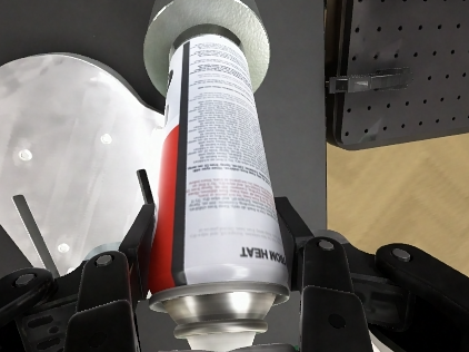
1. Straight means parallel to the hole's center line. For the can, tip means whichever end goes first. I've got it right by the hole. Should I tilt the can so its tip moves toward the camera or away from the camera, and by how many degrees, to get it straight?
Tip away from the camera, 3°
